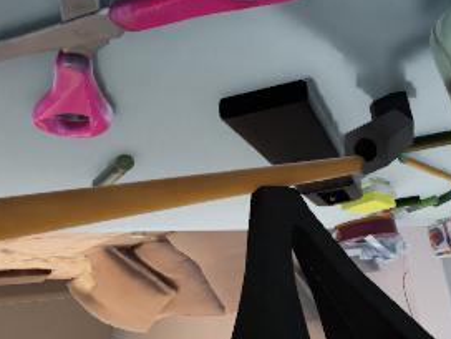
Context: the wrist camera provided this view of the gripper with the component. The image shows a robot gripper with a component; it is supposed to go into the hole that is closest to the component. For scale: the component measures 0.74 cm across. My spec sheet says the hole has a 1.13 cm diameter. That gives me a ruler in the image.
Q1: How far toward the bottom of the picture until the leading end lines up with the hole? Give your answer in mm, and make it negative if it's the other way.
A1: -3.3
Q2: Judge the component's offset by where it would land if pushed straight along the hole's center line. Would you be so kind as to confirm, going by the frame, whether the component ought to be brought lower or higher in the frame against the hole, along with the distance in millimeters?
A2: Higher, 3.3 mm
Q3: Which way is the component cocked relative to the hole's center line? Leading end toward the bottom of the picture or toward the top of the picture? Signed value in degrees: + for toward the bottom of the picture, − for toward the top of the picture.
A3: 10
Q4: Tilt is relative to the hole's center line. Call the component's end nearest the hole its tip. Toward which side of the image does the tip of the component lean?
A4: Right
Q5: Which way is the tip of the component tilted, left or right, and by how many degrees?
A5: Right, 8 degrees
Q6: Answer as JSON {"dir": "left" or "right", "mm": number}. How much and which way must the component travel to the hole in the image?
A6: {"dir": "left", "mm": 1.6}
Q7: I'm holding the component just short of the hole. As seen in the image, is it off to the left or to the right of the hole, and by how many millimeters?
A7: To the right, 1.6 mm
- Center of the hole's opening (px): [365, 149]
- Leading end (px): [359, 164]
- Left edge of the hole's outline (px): [353, 148]
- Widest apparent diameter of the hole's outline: 26 px
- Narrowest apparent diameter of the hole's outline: 22 px
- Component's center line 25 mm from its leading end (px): [325, 169]
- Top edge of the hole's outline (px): [365, 137]
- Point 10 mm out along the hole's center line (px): [356, 155]
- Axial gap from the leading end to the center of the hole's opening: 10.6 mm
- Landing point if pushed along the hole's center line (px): [368, 157]
